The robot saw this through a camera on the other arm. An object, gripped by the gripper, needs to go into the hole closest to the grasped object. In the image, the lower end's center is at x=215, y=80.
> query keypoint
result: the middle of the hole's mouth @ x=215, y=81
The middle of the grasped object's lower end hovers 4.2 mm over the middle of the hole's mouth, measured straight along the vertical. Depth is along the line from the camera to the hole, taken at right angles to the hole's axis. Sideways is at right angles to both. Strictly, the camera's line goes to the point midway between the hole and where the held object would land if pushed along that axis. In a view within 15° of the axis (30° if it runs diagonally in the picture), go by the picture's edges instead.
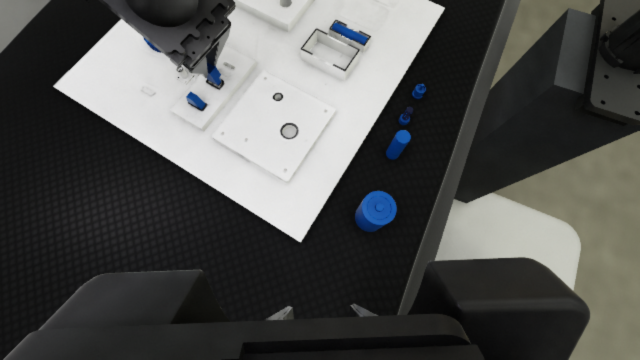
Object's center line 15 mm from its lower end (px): x=210, y=72
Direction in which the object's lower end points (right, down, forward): [0.10, 0.32, 0.94]
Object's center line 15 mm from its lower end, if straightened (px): x=211, y=72
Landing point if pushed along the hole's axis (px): x=216, y=82
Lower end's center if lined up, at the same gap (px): x=214, y=79

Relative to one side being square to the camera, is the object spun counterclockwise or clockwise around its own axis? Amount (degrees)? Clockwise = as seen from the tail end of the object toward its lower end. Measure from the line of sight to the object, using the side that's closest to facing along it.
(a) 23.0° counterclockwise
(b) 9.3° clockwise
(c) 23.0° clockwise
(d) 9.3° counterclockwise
a

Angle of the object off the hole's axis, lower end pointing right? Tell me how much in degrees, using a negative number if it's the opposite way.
3.5

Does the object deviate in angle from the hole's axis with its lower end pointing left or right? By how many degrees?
3.5° right

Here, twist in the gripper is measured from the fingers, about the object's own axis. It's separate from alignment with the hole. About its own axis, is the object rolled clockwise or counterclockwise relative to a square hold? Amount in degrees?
2.3° counterclockwise

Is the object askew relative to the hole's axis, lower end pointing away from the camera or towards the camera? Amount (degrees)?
4.3° towards
